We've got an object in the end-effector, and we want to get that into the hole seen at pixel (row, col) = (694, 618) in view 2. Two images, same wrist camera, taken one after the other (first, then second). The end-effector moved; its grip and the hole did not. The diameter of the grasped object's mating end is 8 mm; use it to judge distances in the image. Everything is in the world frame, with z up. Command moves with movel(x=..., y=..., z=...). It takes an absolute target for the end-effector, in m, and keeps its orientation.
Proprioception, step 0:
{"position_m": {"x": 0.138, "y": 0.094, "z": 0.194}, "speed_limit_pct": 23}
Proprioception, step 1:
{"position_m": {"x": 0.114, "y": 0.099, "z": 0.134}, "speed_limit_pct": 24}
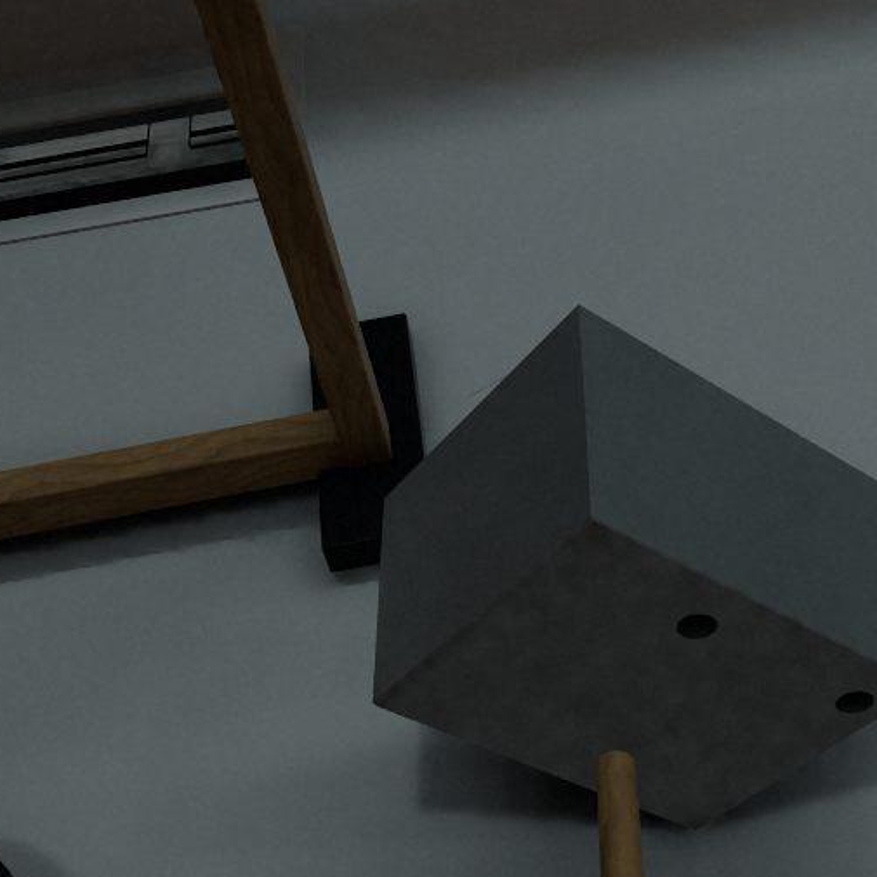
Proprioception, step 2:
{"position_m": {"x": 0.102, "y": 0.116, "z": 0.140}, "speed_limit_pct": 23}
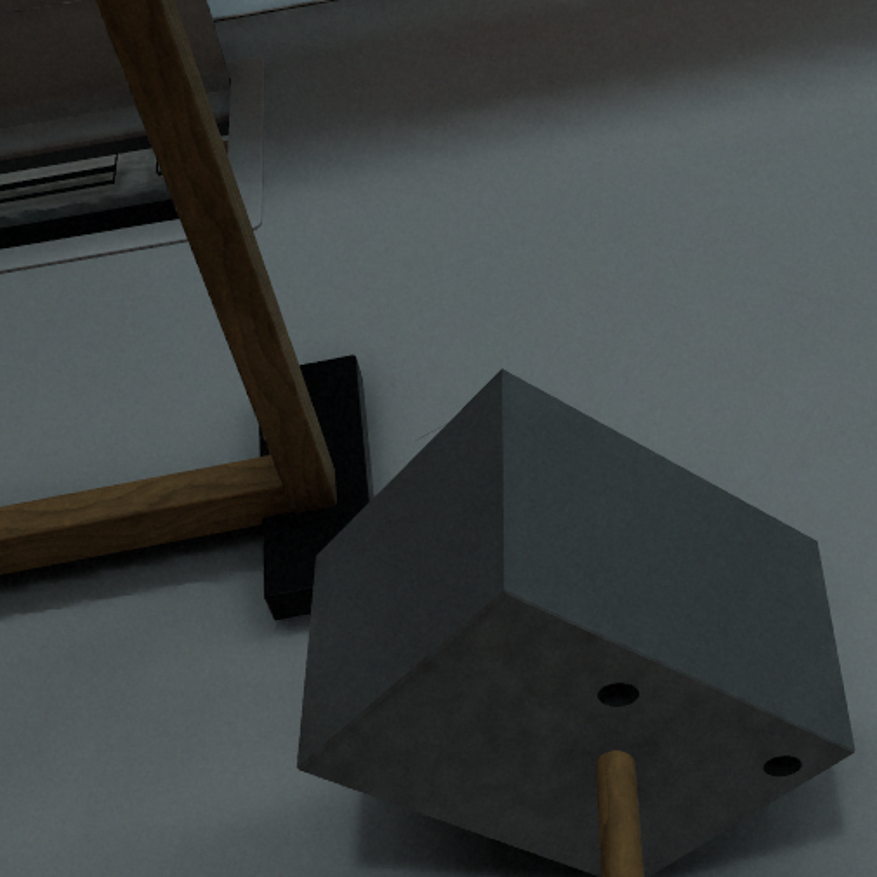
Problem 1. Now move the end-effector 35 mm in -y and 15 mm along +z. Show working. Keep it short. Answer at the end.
Now at {"x": 0.102, "y": 0.116, "z": 0.140}
Move by {"x": 0.000, "y": -0.035, "z": 0.015}
x: 0.102 + 0.000 = 0.102
y: 0.116 - 0.035 = 0.081
z: 0.140 + 0.015 = 0.155
So: movel(x=0.102, y=0.081, z=0.155)
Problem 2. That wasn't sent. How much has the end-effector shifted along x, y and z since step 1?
{"x": -0.012, "y": 0.017, "z": 0.006}
